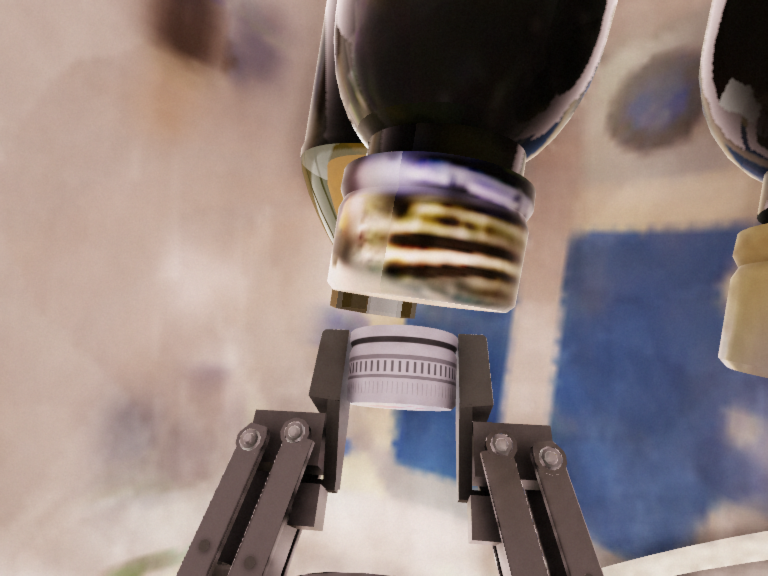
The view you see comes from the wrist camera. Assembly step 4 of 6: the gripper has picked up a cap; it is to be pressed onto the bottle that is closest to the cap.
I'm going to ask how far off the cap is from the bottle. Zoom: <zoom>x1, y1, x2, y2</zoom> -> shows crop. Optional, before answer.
<zoom>250, 190, 540, 480</zoom>
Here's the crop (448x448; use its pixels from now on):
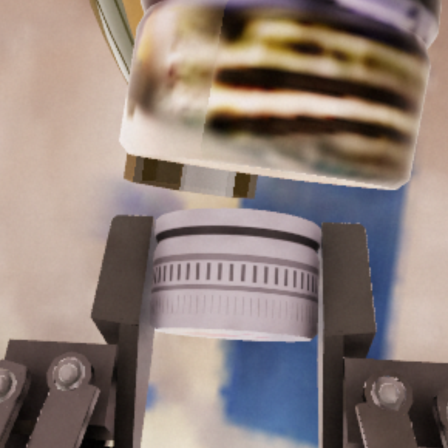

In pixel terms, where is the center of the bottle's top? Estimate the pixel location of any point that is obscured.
(188, 189)

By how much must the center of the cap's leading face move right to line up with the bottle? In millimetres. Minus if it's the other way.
-9.8

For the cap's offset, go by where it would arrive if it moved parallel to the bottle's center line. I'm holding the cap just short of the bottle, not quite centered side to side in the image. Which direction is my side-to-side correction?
Leftward.

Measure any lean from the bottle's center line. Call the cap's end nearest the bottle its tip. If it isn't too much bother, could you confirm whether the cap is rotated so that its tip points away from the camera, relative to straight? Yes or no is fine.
Yes

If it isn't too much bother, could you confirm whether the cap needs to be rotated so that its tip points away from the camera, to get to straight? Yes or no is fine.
No

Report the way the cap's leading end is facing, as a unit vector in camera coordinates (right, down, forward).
[0.06, -0.95, 0.32]

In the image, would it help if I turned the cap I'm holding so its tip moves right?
Yes

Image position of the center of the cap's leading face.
(237, 227)

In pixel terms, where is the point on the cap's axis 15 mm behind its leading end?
(233, 314)

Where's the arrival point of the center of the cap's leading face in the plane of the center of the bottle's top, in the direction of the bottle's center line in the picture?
(242, 197)

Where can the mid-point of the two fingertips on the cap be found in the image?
(237, 243)

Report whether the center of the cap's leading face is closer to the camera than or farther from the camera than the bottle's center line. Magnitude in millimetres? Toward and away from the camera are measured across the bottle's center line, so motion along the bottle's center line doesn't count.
Can't tell exactly from this view: somewhere between 9.0 mm closer and 9.0 mm farther. A closer look or another angle would help.
